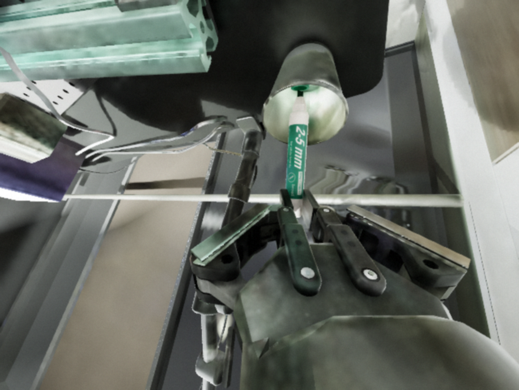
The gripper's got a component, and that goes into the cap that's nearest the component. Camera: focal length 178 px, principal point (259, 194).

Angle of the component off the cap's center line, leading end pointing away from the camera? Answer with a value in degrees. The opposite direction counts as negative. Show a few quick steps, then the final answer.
If it were straight, the component would be seen about 74° from end-on
It's seen about 67° from end-on
Its back end leans 74 - 67 = 7° towards the camera, so its leading end points away from the camera
Answer: 7
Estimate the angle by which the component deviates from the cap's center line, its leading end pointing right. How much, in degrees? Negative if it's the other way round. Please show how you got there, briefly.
Leading end at (299, 90)
50 mm back along its center line: (296, 148)
If it were straight, that would be at (296, 148)
The difference has a component of 0.1 px right
At about 1.09 px/mm, that's 0.1 / 1.09 = 0.1 mm
Its back end leans asin(0.1 / 50) = 0° that way
Answer: 0
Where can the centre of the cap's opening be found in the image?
(300, 88)
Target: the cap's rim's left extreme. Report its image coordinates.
(293, 88)
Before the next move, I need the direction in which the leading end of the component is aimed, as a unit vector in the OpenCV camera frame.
[0.04, -0.99, -0.12]
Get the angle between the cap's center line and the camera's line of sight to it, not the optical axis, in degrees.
73 degrees
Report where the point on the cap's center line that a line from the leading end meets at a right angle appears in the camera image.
(299, 91)
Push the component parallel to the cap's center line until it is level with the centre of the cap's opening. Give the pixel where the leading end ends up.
(300, 86)
